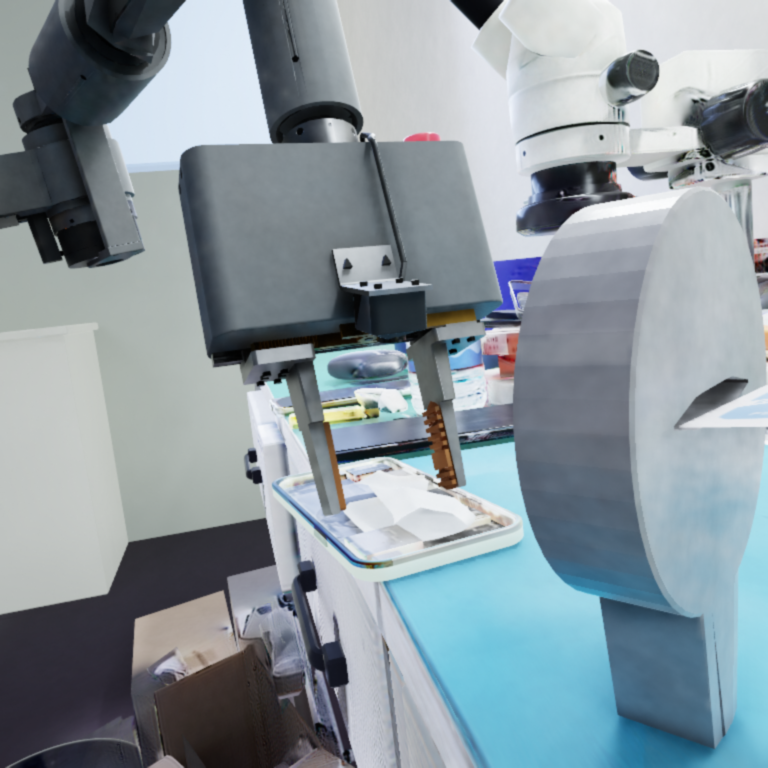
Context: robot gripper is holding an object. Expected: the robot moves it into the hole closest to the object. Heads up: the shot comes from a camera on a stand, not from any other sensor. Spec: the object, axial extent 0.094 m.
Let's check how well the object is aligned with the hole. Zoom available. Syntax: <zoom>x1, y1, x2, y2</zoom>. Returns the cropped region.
<zoom>528, 260, 768, 500</zoom>
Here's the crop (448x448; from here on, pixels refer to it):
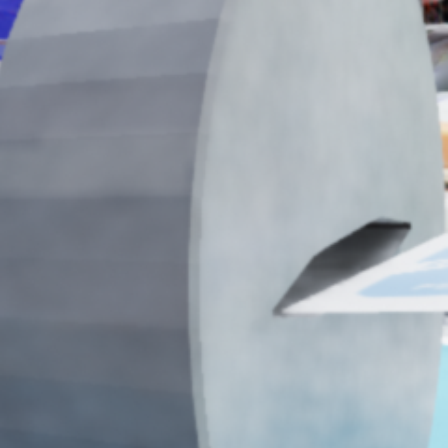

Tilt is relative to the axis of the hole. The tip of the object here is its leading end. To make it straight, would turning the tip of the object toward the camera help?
Yes

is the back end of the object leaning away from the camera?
no

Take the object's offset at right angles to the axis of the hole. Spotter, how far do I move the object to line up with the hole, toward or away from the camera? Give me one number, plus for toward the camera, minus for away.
-10.4 mm

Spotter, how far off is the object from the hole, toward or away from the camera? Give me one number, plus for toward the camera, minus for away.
+10.4 mm

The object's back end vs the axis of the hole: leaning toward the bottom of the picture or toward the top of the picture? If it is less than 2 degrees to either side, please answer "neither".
up

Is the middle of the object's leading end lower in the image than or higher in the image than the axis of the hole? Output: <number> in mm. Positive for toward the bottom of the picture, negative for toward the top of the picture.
-0.2
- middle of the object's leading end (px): (383, 263)
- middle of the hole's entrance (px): (350, 264)
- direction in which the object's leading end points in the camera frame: [-0.65, 0.06, 0.76]
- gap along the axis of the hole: 6.0 mm
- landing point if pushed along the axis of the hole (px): (320, 261)
